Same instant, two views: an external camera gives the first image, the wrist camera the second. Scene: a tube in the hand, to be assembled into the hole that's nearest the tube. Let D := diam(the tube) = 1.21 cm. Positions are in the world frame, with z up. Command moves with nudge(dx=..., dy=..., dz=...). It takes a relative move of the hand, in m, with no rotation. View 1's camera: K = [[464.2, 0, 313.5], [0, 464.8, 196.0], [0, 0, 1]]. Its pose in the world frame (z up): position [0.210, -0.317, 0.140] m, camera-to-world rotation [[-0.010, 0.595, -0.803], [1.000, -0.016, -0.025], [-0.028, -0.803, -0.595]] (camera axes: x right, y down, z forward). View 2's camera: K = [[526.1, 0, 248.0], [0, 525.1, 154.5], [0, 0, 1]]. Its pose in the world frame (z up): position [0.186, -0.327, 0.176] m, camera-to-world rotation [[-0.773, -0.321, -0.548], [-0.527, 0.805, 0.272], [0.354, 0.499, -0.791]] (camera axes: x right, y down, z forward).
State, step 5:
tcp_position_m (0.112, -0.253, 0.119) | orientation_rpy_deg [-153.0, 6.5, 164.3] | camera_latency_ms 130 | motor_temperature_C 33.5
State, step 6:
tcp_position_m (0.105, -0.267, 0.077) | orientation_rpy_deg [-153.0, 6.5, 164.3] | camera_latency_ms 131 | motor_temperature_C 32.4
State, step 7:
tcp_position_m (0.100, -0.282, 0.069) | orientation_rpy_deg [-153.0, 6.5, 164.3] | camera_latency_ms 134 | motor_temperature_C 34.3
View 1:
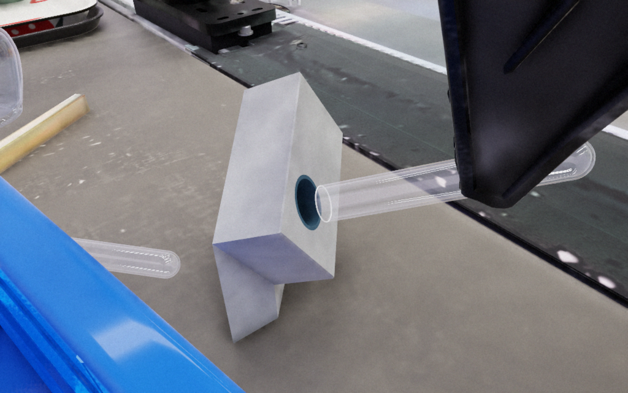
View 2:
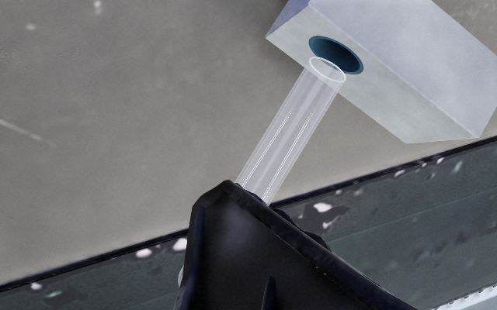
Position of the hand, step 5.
(0.112, -0.253, 0.119)
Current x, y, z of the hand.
(0.100, -0.282, 0.069)
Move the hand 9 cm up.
nudge(dx=0.000, dy=0.000, dz=0.090)
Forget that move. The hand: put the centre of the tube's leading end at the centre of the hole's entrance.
nudge(dx=0.002, dy=-0.005, dz=0.002)
